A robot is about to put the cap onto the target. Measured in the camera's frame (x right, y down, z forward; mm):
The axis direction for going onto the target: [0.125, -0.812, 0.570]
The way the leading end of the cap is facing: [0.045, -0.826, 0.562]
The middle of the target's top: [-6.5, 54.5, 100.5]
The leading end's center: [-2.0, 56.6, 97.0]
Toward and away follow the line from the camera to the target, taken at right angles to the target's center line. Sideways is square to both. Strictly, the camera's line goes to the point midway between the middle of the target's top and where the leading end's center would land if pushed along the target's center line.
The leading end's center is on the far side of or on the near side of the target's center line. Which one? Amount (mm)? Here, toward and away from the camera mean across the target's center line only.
1.9 mm to the near side

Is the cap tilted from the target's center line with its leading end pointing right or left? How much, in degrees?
5 degrees left

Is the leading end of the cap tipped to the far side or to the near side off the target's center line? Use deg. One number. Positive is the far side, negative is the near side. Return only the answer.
-1

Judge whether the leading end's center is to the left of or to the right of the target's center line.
Right
